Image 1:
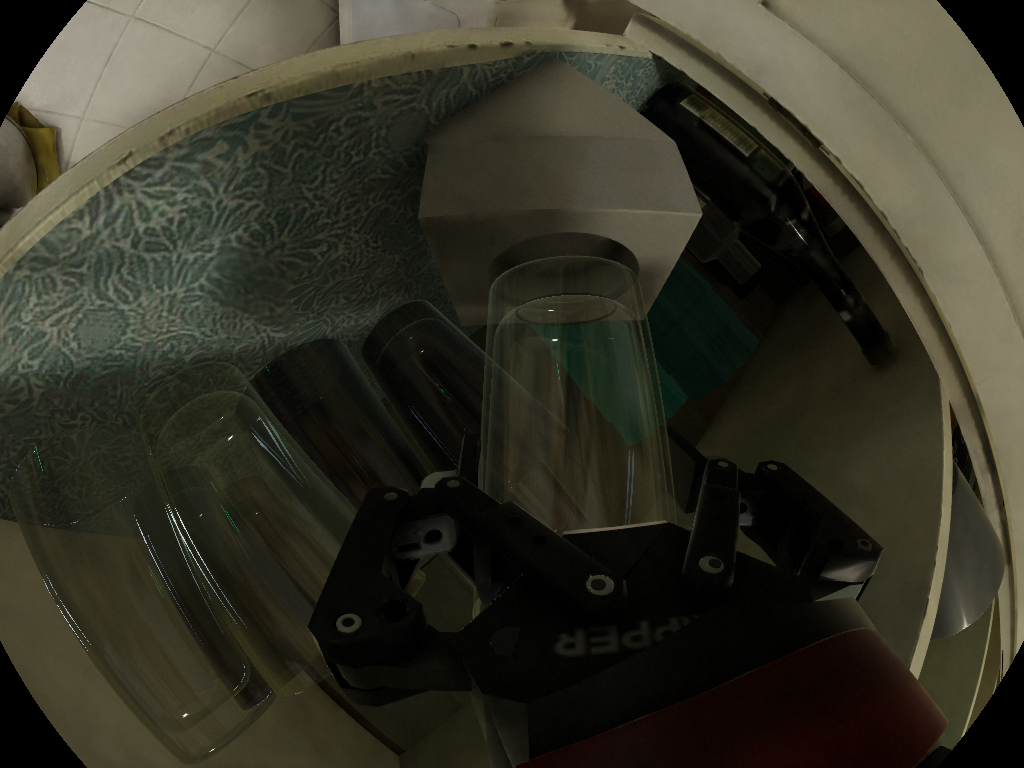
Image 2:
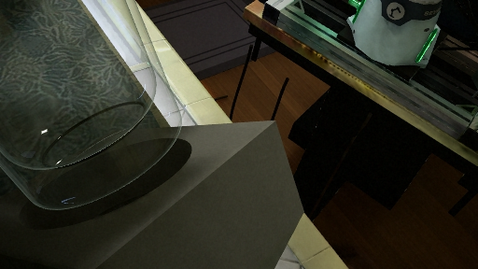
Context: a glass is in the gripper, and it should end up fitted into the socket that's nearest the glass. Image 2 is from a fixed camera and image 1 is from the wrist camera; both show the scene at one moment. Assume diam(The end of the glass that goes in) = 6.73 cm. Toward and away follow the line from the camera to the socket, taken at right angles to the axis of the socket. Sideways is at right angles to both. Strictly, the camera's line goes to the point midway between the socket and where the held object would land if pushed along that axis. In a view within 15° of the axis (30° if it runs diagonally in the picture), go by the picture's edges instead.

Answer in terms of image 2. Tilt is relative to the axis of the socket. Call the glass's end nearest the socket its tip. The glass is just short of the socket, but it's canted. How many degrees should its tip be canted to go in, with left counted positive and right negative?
+7.2°

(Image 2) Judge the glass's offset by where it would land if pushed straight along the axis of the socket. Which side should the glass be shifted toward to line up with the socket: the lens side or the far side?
the lens side

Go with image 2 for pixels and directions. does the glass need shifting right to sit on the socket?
no

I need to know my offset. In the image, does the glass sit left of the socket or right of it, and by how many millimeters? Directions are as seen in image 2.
Right of it, 3.9 mm

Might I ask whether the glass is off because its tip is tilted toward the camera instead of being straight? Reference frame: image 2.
No

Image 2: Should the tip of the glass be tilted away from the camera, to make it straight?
No
